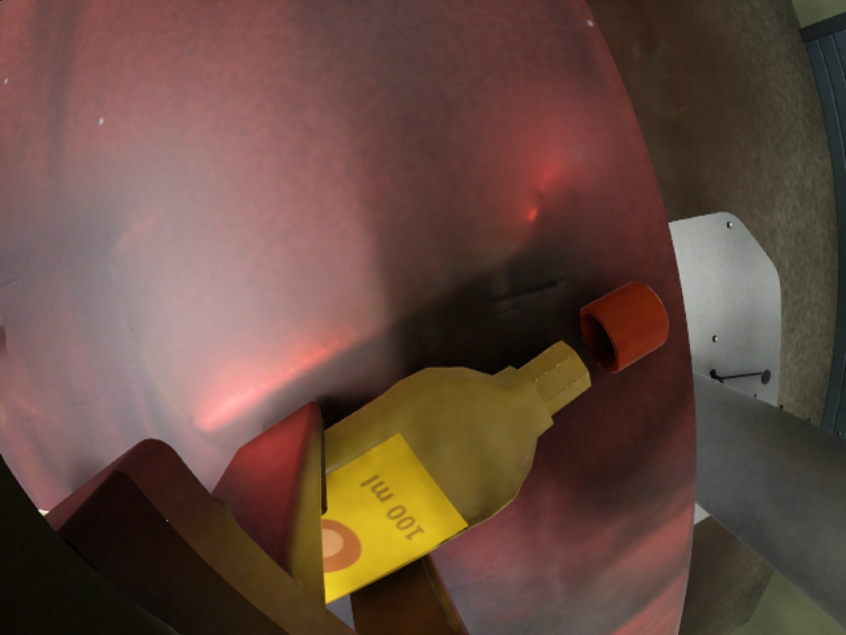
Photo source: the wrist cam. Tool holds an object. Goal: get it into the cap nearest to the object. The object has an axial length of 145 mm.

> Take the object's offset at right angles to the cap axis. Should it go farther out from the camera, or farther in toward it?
Farther in toward the camera, 1.8 mm.
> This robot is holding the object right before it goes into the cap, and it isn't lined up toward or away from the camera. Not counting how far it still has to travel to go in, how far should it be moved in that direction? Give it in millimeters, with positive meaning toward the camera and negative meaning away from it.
+1.8 mm
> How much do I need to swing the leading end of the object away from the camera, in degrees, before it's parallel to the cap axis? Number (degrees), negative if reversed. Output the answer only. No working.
-1
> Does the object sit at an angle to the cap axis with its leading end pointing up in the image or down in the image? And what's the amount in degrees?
8 deg up
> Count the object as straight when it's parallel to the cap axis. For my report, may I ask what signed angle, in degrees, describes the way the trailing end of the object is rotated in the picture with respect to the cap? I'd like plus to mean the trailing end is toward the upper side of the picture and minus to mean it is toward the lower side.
-8°
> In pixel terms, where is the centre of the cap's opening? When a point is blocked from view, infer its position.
[597, 341]
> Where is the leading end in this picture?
[573, 363]
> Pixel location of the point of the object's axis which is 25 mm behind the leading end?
[499, 417]
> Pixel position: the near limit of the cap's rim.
[608, 334]
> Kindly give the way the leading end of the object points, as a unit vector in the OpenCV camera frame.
[0.84, -0.54, 0.08]
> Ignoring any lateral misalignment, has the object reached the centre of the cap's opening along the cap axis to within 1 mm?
no
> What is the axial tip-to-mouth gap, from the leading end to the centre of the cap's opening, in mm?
8.7
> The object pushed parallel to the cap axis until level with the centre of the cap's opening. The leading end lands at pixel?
[598, 349]
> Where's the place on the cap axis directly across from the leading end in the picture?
[571, 355]
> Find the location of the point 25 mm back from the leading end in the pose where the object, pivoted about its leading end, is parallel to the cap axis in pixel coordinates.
[492, 406]
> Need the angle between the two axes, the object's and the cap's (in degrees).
8
